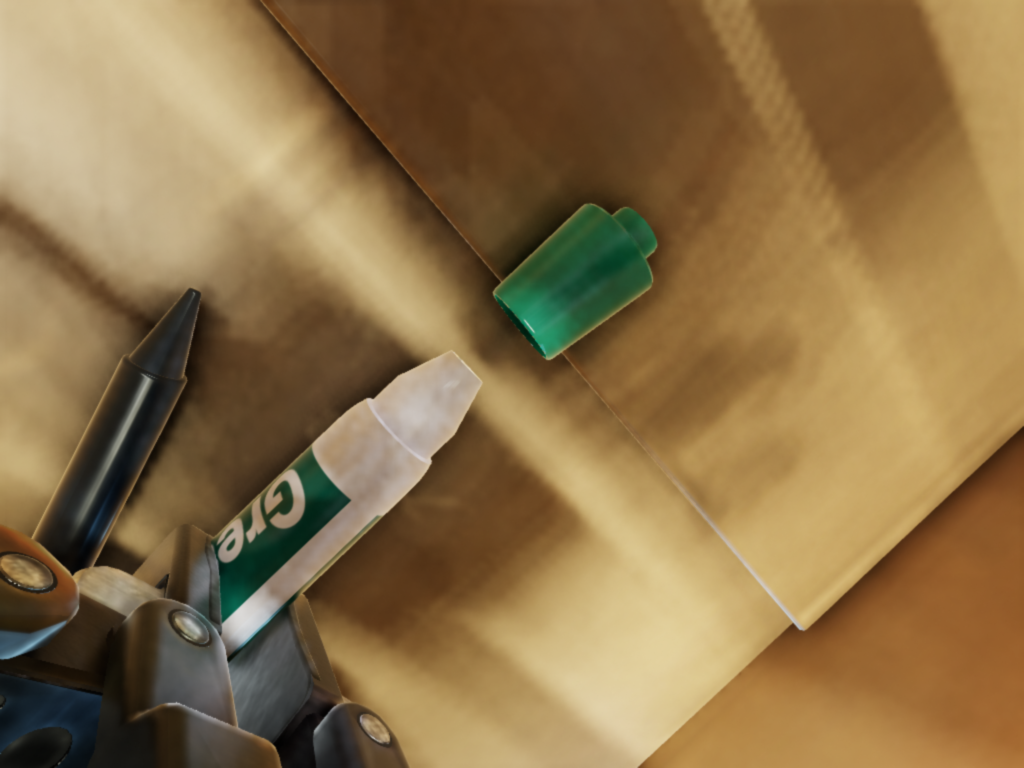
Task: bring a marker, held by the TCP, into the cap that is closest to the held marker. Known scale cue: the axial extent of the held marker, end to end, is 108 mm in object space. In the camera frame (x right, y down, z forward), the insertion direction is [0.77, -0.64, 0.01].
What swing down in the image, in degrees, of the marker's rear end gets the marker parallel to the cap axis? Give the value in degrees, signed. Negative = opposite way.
-4
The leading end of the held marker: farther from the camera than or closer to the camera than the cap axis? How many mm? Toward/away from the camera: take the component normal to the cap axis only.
Can't tell exactly from this view: somewhere between 10.0 mm closer and 0.0 mm. A closer look or another angle would help.
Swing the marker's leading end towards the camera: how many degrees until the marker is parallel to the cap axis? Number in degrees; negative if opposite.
0
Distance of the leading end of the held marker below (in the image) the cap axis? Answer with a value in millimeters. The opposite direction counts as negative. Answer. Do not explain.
-0.6
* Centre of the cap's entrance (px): [520, 326]
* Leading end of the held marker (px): [467, 366]
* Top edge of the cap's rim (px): [494, 294]
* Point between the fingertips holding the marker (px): [208, 603]
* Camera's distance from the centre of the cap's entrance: 11.1 cm
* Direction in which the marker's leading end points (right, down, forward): [0.72, -0.69, 0.00]
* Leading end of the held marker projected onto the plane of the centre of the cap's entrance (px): [518, 323]
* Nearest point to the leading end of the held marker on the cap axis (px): [469, 368]
